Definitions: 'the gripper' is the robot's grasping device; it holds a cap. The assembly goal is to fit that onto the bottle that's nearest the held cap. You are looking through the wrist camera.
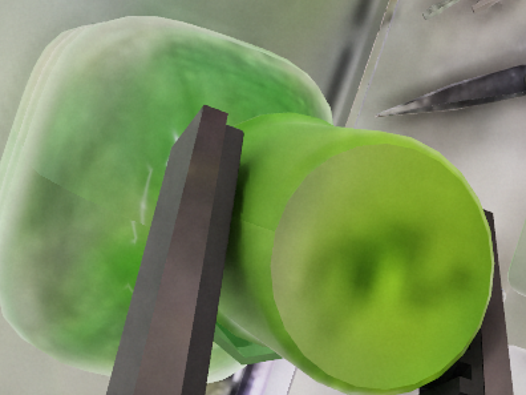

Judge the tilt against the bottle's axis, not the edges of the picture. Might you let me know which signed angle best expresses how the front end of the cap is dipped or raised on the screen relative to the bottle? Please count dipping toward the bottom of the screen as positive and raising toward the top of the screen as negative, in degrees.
+8°
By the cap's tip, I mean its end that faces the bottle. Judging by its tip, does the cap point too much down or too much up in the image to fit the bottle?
down
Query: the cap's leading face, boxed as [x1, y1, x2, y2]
[174, 112, 387, 344]
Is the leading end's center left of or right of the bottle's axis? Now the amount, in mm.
5.3 mm left
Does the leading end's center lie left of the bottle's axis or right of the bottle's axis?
left
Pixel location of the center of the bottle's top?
(270, 286)
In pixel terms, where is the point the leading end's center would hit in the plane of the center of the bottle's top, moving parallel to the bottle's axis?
(243, 201)
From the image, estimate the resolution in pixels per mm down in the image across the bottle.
5.2
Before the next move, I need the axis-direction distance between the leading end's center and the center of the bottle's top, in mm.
21.9
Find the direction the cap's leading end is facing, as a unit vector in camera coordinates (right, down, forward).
[-0.33, 0.09, 0.94]
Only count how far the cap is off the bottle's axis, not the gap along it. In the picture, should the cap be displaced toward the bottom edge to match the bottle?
Yes
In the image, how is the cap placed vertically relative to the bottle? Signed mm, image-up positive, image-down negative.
+16.7 mm
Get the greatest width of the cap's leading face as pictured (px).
232
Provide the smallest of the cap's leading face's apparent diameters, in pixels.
211
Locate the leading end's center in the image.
(285, 226)
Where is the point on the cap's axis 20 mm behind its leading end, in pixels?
(336, 237)
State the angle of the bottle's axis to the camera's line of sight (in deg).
26
